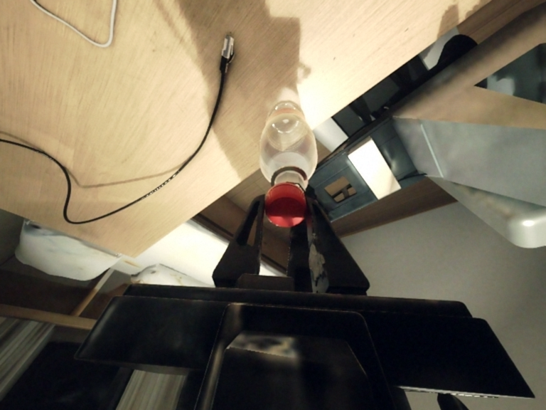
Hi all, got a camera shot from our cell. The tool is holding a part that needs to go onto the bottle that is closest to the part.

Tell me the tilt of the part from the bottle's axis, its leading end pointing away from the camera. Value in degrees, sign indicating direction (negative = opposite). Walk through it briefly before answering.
If it were straight, the part would be seen about 42° from end-on
It's seen about 32° from end-on
Its back end leans 42 - 32 = 10° towards the camera, so its leading end points away from the camera
=> 10
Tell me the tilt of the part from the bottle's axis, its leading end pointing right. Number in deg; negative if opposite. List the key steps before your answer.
Leading end at [285, 199]
10 mm back along its center line: [285, 207]
If it were straight, that would be at [285, 208]
The difference has a component of 0.1 px right
At about 1.34 px/mm, that's 0.1 / 1.34 = 0.1 mm
Its back end leans asin(0.1 / 10) = 1° that way, so its leading end points left
=> -1
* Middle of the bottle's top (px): [289, 194]
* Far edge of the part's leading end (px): [286, 215]
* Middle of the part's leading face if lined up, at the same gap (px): [290, 199]
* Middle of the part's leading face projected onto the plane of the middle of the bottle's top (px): [285, 194]
